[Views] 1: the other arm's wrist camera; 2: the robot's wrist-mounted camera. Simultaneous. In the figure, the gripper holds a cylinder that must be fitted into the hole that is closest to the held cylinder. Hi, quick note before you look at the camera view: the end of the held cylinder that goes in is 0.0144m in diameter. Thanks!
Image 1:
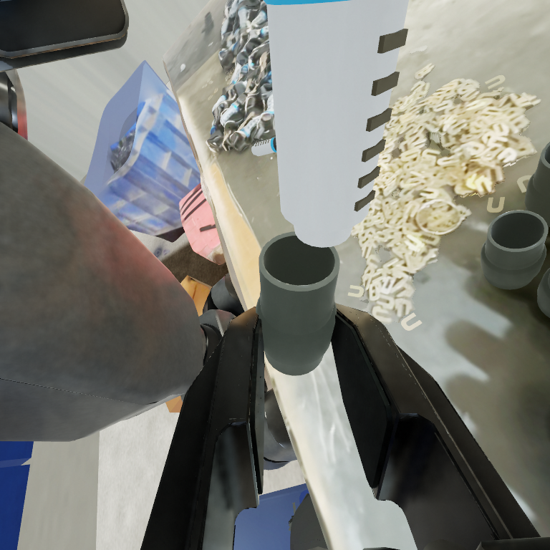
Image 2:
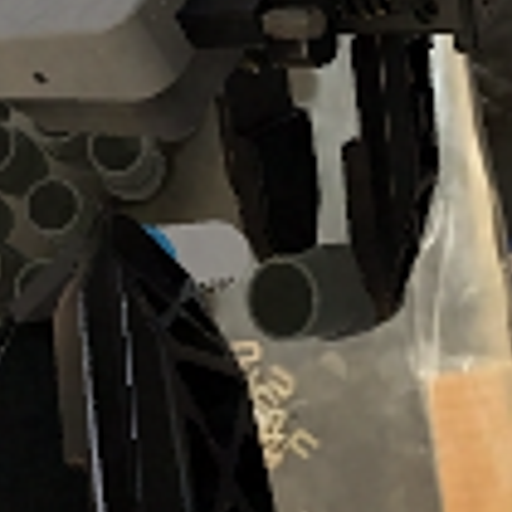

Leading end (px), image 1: [322, 229]
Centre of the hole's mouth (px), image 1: [299, 257]
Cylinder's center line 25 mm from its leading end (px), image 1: [332, 56]
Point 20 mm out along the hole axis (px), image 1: [302, 187]
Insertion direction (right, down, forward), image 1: [0.03, 0.67, 0.74]
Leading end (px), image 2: [231, 252]
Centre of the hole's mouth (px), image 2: [280, 299]
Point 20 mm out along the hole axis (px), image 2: [232, 307]
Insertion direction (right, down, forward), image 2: [0.69, 0.02, 0.73]
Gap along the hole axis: 19 mm
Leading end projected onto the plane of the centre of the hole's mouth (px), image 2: [276, 248]
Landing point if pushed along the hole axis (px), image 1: [315, 293]
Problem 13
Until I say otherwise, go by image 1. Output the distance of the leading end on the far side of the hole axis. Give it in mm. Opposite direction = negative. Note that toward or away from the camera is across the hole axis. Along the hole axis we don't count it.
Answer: -11
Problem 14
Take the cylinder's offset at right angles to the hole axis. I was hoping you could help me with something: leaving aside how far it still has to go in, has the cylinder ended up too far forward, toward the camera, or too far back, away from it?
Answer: forward
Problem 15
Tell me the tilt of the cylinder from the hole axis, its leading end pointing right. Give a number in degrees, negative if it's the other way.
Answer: 3
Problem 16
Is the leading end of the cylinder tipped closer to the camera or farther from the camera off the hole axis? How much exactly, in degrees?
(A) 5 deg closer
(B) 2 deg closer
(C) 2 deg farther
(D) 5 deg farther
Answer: B
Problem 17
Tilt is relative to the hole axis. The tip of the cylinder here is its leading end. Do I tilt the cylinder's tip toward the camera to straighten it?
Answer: No.
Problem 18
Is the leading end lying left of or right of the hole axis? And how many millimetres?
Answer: Right, 4 mm
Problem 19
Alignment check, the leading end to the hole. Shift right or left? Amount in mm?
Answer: Left, 4 mm
